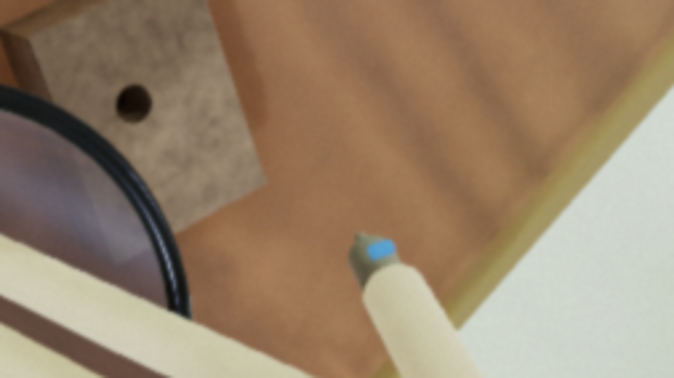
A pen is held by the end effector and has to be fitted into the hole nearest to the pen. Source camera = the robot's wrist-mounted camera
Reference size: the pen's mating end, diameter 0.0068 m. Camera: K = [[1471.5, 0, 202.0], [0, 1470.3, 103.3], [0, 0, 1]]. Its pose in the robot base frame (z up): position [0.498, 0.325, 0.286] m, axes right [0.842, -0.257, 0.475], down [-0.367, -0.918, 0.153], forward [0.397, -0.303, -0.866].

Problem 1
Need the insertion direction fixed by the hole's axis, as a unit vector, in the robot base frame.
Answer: [0.00, 0.00, -1.00]
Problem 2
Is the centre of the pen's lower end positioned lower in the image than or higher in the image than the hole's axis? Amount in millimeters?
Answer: Lower, 7.5 mm
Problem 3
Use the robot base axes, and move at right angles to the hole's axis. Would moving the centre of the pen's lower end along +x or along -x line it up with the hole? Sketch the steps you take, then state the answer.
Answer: Move down in the image ≈ -7.5 mm, along [-0.65, -0.76, 0.00]
Move farther from the camera ≈ 3.7 mm, along [0.76, -0.65, 0.00]
x: -7.5 × -0.65 + 3.7 × 0.76 = 7.7 mm
Answer: +x
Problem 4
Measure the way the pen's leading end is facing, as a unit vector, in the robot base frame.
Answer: [0.38, 0.05, -0.92]
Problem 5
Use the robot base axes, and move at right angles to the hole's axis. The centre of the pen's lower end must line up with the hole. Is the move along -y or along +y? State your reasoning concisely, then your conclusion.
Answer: Move down in the image ≈ -7.5 mm, along [-0.65, -0.76, 0.00]
Move farther from the camera ≈ 3.7 mm, along [0.76, -0.65, 0.00]
y: -7.5 × -0.76 + 3.7 × -0.65 = 3.3 mm
Answer: +y
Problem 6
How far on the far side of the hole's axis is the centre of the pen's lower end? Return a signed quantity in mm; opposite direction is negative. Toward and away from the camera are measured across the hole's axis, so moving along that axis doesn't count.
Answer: -3.7
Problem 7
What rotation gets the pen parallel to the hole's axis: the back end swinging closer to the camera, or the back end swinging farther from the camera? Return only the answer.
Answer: Farther
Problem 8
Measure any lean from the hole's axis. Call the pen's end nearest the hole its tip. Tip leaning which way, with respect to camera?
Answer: Away from the camera.
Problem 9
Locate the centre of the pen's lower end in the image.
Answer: [359, 235]
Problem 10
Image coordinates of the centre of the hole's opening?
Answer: [134, 104]
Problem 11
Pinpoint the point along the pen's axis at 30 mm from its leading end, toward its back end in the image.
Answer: [411, 328]
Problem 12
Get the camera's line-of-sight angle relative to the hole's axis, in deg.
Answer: 27°
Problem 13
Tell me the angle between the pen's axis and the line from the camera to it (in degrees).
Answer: 28°
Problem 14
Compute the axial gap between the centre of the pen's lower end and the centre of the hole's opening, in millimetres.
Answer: 91.2 mm
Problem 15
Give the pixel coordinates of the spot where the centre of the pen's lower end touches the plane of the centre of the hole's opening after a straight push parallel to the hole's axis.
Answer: [106, 132]
